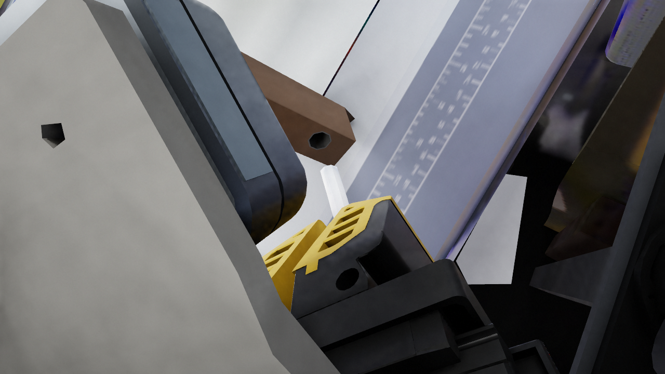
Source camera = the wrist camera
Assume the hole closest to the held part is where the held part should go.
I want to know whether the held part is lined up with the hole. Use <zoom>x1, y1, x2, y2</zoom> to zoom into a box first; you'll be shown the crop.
<zoom>260, 80, 410, 230</zoom>
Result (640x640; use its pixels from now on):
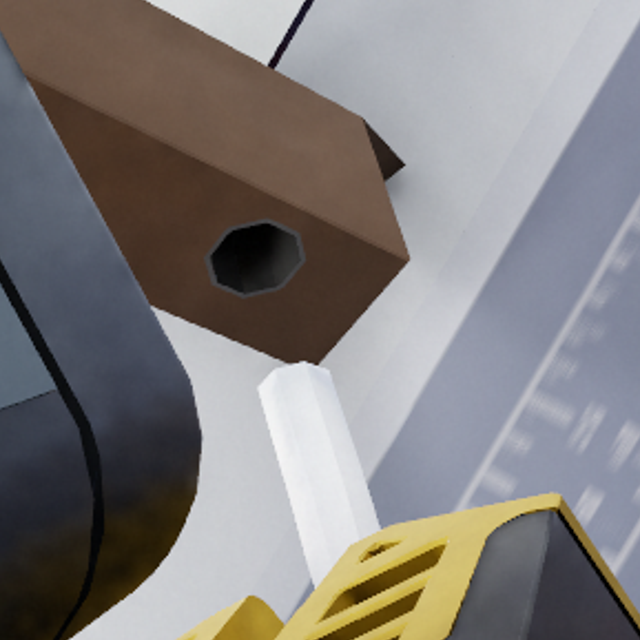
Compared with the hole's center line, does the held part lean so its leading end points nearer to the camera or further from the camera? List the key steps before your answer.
If it were straight, the held part would be seen about 44° from end-on
It's seen about 51° from end-on
Its tail end leans 51 - 44 = 7° further from the camera, so its leading end points nearer to the camera
So: nearer
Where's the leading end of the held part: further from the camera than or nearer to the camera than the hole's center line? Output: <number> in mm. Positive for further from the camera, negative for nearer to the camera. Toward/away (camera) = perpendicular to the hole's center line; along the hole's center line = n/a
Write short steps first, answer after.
Leading end at [295, 387], hole at [255, 259]
Gap along the axis ≈ 29.1 mm
Pushed straight in, it lands at [256, 224]
Its miss has a component of 33.2 px nearer to the camera
Scale that way ≈ 6.4 px/mm
Offset = 33.2 / 6.4 = 5.2 mm
So: -5.2
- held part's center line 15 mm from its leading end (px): [324, 496]
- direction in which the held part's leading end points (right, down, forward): [-0.20, -0.78, 0.60]
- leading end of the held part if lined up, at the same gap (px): [293, 422]
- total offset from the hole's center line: 5.3 mm
